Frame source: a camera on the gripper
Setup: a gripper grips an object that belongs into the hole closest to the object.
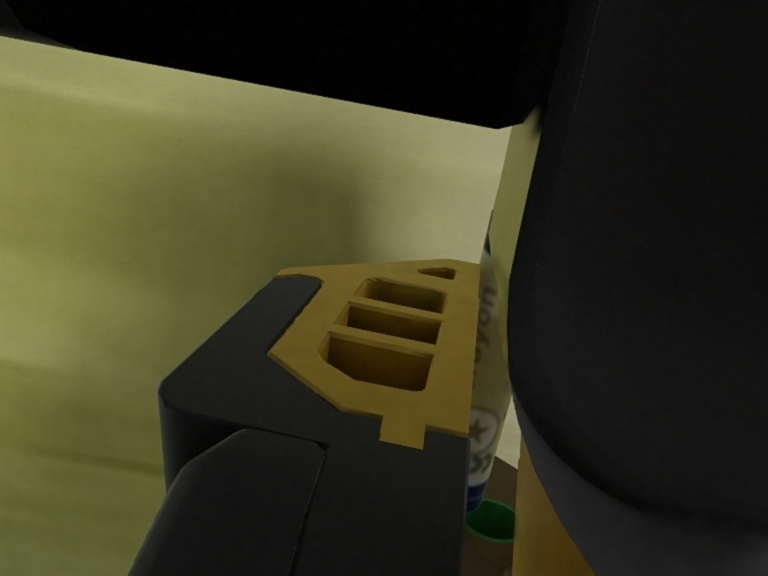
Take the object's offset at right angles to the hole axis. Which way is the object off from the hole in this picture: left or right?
left
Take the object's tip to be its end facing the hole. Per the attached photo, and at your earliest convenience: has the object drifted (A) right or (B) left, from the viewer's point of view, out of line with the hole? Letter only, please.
B
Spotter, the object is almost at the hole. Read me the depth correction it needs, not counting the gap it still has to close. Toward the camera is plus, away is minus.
-3.5 mm
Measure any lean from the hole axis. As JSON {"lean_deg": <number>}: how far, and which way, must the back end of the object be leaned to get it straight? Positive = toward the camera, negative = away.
{"lean_deg": -8}
